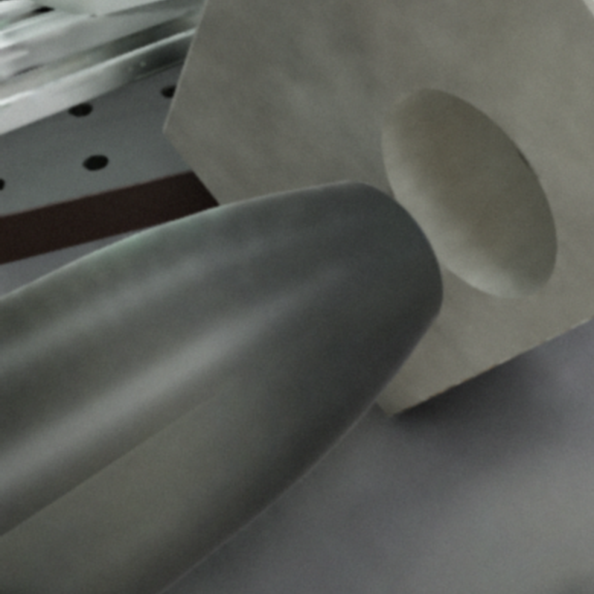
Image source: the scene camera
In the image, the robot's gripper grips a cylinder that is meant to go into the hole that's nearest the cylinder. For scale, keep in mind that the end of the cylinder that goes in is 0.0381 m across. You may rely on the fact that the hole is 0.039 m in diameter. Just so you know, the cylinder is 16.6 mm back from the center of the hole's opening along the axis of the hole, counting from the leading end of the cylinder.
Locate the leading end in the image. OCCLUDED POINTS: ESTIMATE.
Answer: [390, 251]
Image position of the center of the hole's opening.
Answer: [465, 199]
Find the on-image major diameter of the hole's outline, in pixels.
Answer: 239
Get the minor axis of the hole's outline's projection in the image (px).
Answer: 132
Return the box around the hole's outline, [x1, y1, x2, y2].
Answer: [382, 89, 556, 298]
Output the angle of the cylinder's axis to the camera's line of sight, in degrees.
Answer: 60
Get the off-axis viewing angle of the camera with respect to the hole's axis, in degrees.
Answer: 56
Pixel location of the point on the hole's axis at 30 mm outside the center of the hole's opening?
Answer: [322, 298]
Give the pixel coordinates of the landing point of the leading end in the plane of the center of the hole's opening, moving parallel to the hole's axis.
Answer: [464, 200]
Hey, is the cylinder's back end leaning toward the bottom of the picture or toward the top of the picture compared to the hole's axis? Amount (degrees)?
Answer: 2° up
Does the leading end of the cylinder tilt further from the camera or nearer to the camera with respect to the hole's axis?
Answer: Further
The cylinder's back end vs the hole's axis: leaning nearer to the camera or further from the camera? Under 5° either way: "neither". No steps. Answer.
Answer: neither
